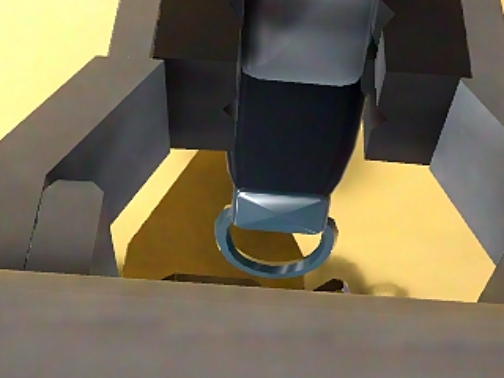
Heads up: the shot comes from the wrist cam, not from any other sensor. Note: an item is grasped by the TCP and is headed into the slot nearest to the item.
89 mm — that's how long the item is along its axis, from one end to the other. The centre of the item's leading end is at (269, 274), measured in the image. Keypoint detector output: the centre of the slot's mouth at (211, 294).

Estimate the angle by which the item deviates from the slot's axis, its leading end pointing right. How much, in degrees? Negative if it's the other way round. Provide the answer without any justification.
0
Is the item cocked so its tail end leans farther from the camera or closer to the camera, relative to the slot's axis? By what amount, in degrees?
farther, 1 degree
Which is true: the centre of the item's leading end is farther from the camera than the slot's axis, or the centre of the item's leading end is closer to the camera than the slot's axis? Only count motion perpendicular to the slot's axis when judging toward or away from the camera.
closer
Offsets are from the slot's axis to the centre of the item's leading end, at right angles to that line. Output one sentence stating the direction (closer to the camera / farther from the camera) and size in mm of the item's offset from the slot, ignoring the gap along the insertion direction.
The item is 2.8 mm closer to the camera.
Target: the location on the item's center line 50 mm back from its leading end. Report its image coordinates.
(298, 72)
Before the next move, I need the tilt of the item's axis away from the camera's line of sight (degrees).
34 degrees
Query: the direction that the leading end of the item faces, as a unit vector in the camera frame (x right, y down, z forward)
[-0.05, 0.74, 0.67]
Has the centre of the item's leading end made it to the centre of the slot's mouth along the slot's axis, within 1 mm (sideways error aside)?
no
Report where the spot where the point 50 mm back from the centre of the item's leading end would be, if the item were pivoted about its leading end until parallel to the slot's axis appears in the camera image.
(295, 74)
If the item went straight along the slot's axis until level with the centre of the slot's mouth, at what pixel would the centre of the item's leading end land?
(265, 312)
